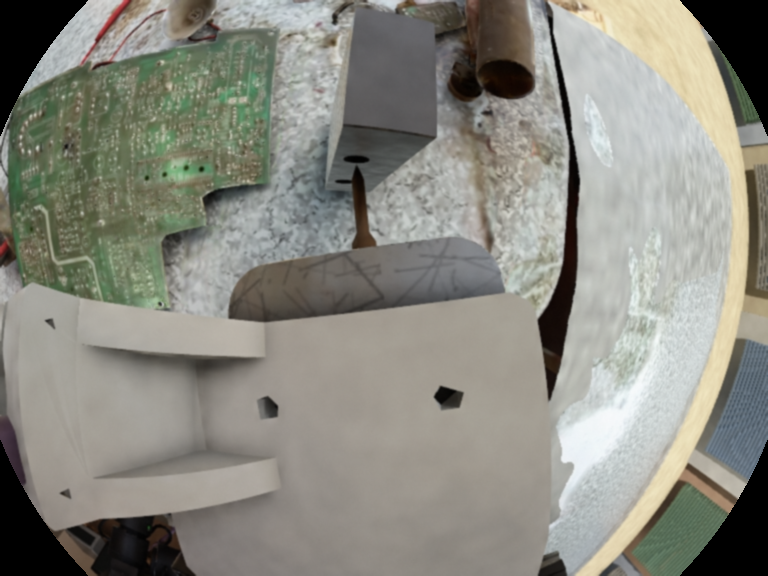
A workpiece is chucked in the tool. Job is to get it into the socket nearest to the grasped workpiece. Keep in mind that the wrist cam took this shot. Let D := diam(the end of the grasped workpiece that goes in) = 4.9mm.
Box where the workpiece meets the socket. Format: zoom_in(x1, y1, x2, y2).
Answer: zoom_in(320, 130, 420, 230)
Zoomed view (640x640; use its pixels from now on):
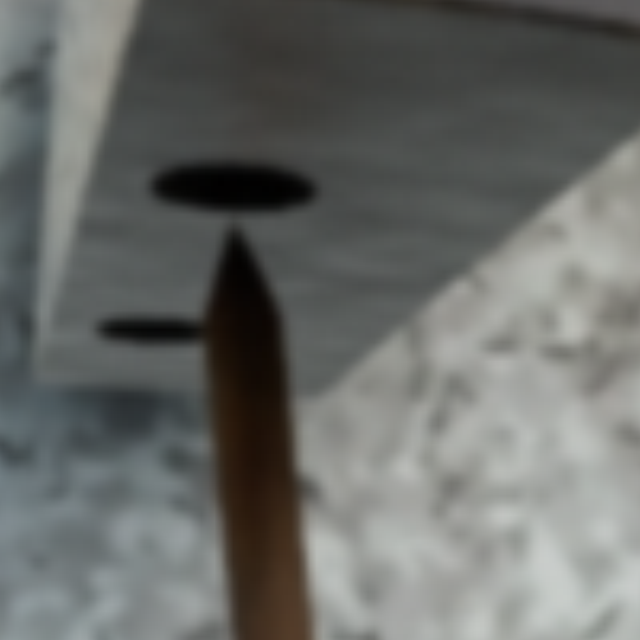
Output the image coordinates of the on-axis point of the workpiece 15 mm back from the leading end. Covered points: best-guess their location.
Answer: x=254, y=445
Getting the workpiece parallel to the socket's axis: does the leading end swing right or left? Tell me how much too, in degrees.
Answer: right, 8 deg
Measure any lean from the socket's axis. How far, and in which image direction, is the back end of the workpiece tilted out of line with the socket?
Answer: 8° to the right
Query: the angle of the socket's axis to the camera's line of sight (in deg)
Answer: 73 deg
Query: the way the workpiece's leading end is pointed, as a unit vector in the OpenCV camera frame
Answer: [-0.10, -0.98, -0.14]
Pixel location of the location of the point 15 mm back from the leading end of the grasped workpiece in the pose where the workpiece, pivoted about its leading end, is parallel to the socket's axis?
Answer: x=219, y=447
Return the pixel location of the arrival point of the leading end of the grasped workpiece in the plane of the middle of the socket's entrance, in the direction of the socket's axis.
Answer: x=233, y=187
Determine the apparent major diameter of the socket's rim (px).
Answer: 171 px
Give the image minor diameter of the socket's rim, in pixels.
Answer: 49 px
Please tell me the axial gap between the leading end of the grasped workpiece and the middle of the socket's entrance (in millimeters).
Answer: 1.7 mm
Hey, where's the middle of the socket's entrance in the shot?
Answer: x=233, y=188
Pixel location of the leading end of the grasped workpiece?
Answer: x=232, y=212
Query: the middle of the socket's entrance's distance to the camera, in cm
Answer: 11.6 cm
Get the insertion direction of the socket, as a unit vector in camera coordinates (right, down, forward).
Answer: [0.04, -0.99, -0.15]
